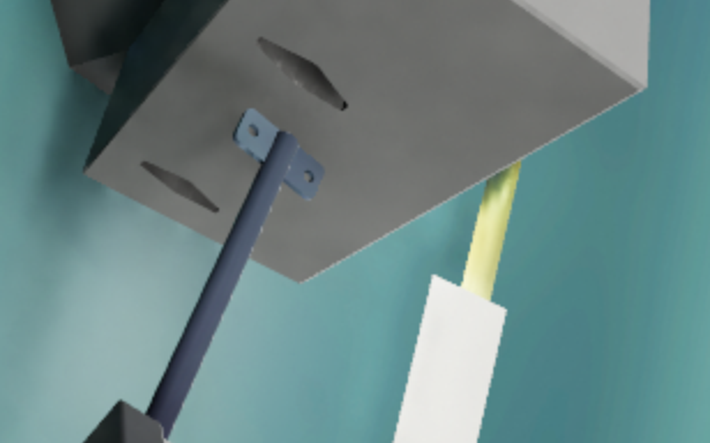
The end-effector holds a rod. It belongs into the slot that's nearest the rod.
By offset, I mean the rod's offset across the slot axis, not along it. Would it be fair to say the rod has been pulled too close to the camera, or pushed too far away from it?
pushed
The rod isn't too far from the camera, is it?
Yes, it is.
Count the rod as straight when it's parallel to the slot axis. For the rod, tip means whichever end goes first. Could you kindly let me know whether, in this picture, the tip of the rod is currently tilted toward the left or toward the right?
The tip is tilted toward the right.
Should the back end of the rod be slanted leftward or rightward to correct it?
It should be slanted rightward.
